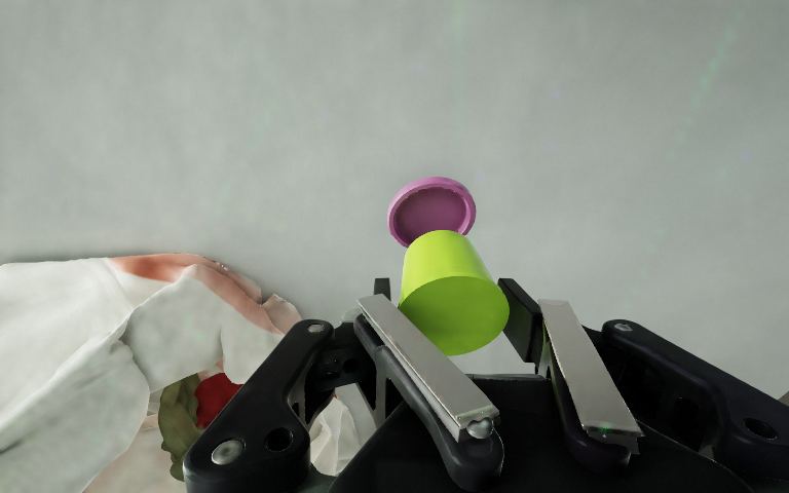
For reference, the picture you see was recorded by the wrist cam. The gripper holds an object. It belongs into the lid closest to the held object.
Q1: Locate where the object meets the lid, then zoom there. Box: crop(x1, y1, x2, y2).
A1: crop(330, 160, 580, 410)
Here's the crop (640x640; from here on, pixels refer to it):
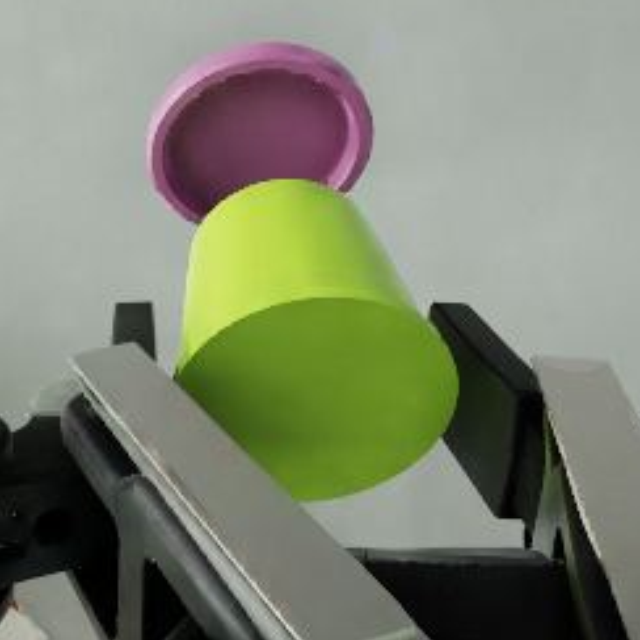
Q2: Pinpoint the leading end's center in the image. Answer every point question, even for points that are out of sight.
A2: [280, 251]
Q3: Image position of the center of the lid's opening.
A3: [259, 151]
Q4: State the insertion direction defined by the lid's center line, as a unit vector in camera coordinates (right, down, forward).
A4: [-0.02, -0.62, 0.79]
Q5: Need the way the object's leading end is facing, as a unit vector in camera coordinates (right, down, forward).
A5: [-0.04, -0.51, 0.86]
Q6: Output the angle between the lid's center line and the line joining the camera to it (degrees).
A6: 34
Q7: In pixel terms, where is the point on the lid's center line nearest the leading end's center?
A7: [272, 216]
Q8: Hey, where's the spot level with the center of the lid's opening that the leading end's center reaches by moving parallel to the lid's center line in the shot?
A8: [267, 184]
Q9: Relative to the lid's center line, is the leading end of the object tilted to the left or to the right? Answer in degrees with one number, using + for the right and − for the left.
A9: -3
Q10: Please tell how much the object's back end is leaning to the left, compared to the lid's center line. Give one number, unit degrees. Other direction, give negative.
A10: -3
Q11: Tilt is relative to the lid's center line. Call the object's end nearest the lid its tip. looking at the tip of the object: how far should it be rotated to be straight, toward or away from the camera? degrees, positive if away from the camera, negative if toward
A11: -7°
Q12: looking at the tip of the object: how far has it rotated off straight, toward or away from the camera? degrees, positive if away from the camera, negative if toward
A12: +7°
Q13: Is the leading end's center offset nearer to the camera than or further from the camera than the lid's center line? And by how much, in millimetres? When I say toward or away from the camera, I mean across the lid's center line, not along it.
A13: 9.4 mm further
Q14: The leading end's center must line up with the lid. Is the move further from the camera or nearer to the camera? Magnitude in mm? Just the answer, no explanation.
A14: 9.4 mm nearer
